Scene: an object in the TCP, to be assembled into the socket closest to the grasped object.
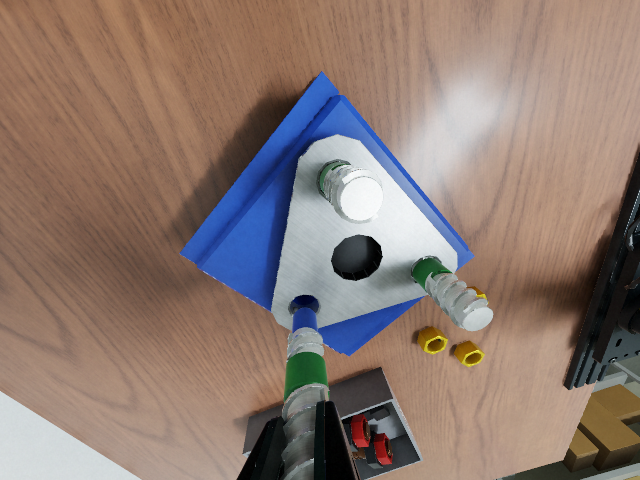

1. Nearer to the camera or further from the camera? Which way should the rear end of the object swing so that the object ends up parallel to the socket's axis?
further
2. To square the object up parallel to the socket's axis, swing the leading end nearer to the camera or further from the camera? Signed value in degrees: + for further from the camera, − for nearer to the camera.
-4
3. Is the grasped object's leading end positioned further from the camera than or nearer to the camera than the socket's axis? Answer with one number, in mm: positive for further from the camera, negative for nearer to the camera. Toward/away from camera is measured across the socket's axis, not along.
-1.0
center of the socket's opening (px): (304, 307)
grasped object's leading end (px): (304, 315)
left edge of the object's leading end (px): (294, 315)
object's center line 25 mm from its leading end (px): (305, 344)
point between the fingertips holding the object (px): (304, 421)
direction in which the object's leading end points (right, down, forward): [-0.08, -0.33, 0.94]
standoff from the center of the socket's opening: 8.3 mm
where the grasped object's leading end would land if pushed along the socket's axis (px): (304, 306)
